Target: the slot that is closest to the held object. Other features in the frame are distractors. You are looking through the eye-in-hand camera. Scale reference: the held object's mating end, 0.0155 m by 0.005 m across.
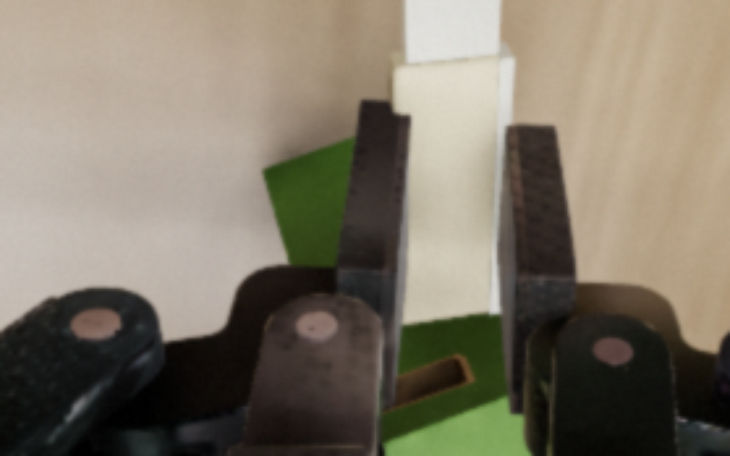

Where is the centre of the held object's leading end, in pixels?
(447, 310)
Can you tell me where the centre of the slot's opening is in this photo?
(415, 386)
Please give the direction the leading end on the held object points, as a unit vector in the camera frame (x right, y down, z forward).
[-0.02, 0.78, 0.62]
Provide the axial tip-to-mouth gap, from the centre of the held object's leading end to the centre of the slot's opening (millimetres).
18
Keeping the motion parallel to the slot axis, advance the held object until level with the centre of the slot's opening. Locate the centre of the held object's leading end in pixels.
(471, 387)
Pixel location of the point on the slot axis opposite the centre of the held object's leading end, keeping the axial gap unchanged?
(387, 310)
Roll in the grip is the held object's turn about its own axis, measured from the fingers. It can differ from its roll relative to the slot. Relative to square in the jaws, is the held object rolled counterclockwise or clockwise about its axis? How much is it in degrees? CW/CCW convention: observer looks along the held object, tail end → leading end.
14° counterclockwise
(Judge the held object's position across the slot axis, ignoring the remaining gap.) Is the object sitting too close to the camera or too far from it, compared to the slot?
Too close
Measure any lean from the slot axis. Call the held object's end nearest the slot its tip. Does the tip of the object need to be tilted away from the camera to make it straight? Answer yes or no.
yes
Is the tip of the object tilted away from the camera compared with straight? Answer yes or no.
no
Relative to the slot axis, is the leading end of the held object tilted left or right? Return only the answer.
left
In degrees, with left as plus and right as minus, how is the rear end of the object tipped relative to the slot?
-13°
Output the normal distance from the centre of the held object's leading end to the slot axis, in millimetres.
9
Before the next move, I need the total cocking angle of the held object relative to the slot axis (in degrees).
14
